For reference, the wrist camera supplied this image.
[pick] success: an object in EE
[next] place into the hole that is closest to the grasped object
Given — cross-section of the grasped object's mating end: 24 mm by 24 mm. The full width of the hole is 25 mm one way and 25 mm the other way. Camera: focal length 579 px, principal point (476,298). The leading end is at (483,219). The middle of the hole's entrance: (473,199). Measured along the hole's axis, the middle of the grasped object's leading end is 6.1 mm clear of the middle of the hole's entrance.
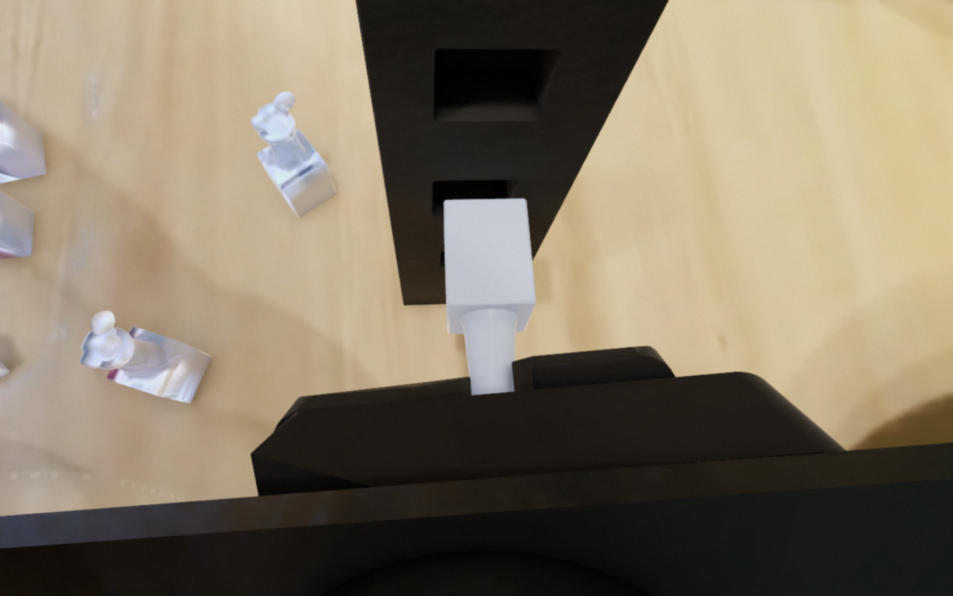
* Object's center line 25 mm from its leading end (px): (487,293)
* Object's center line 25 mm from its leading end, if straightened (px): (488,297)
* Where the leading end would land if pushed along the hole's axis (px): (481,201)
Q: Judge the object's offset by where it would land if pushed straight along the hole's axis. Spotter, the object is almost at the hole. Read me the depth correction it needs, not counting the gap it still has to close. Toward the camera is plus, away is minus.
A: +1.7 mm
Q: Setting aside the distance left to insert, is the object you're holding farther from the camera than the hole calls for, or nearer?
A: Farther
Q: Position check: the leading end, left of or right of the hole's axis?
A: Right
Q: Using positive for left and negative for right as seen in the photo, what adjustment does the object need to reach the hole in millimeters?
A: +2.6 mm
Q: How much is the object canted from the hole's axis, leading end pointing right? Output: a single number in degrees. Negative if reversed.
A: 0.2
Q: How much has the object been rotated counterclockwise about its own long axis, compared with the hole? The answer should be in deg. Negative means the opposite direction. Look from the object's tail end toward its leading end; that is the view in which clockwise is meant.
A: 1.8
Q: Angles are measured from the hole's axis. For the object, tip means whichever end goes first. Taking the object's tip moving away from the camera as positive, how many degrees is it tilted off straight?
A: 7.4°
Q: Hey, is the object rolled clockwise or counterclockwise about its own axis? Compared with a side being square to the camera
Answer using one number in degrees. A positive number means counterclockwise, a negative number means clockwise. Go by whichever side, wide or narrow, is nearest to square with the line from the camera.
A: -4.8
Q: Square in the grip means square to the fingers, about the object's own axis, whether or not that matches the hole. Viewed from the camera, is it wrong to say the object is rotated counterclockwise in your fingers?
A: Yes
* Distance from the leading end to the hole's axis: 3.1 mm
